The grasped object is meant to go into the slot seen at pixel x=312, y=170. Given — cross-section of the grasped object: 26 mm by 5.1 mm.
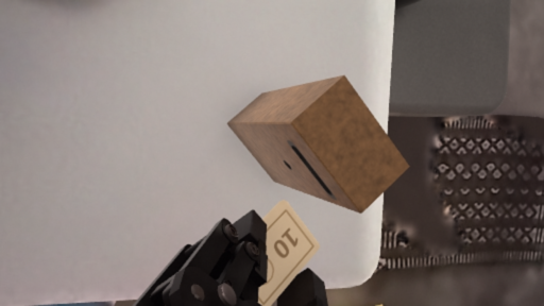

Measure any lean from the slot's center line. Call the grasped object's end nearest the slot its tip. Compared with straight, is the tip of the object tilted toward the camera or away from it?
The tip is tilted 16° away from the camera.
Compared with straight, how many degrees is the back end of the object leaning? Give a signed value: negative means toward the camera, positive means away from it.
-16°
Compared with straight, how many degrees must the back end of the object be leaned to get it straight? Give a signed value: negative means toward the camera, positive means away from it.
+16°
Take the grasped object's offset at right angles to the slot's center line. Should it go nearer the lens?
Yes
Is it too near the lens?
No
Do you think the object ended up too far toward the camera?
No
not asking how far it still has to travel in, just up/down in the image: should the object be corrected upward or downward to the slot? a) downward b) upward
b
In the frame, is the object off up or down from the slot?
down
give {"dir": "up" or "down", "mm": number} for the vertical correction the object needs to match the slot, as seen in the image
{"dir": "up", "mm": 12.3}
